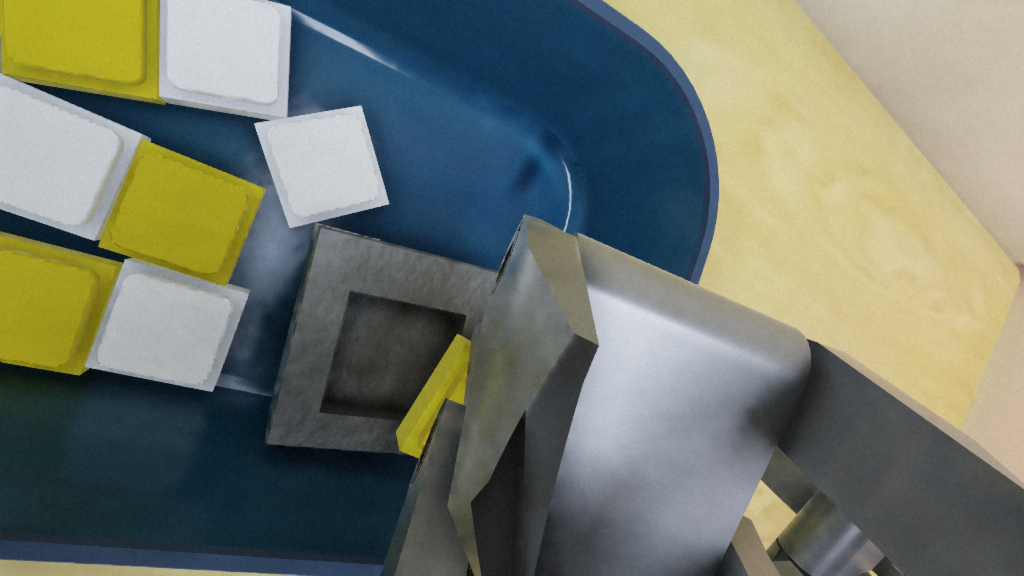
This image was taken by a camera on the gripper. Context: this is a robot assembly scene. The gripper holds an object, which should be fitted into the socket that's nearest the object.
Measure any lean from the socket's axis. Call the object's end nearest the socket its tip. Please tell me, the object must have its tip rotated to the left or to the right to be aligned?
To the left.

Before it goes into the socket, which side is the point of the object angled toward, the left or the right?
It's angled toward the right.

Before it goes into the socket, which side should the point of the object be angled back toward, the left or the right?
It should be angled back toward the left.

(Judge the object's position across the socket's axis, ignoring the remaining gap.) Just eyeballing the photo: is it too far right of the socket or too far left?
It's too far right.

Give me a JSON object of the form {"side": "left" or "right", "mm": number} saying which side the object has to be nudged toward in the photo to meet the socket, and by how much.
{"side": "left", "mm": 16.8}

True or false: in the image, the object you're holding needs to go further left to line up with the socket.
True

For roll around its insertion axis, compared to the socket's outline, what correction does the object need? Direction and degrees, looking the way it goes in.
Counterclockwise 16°

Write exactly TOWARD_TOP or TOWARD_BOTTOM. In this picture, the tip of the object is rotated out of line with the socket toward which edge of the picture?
TOWARD_TOP

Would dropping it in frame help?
No

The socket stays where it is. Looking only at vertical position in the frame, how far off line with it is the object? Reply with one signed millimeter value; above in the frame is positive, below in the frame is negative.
-8.5 mm
